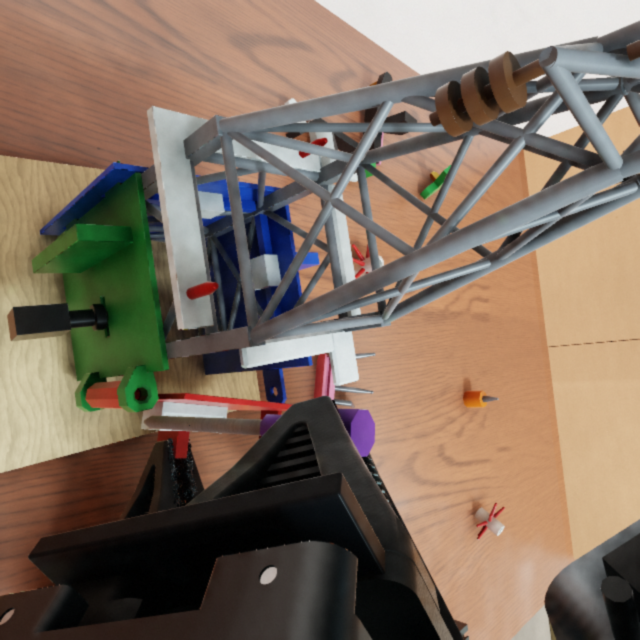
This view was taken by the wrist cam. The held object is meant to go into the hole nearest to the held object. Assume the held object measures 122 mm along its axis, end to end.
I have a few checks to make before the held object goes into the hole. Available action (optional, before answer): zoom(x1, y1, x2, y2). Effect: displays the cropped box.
zoom(60, 370, 190, 500)
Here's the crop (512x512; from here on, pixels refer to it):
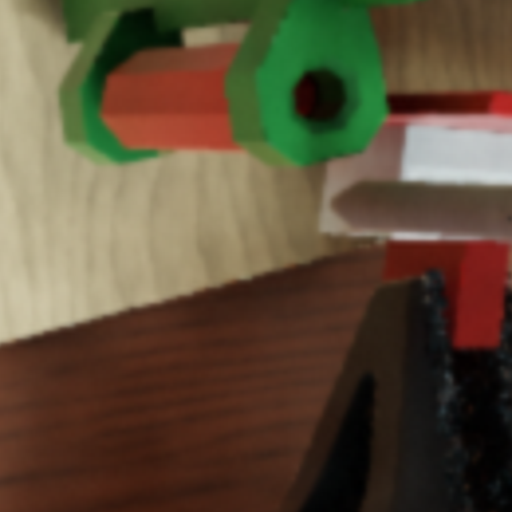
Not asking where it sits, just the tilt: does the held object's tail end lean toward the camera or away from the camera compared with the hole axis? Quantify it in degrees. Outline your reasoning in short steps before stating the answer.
If it were straight, the held object would be seen about 25° from end-on
It's seen about 33° from end-on
Its tail end leans 33 - 25 = 8° away from the camera, so its leading end points toward the camera
=> away, 8°
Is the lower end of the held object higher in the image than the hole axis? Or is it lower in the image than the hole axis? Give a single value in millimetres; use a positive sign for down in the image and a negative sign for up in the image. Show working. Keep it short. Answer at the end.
Leading end at (336, 203), hole at (324, 95)
Gap along the axis ≈ 4.1 mm
Pushed straight in, it lands at (321, 202)
Its miss has a component of 107.9 px down in the image
Scale that way ≈ 8.26 px/mm
Offset = 107.9 / 8.26 = 13.1 mm
=> 13.1
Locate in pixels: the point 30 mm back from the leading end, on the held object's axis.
(492, 211)
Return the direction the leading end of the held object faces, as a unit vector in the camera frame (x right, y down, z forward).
[-0.80, 0.10, 0.59]
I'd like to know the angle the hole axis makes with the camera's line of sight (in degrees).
24°
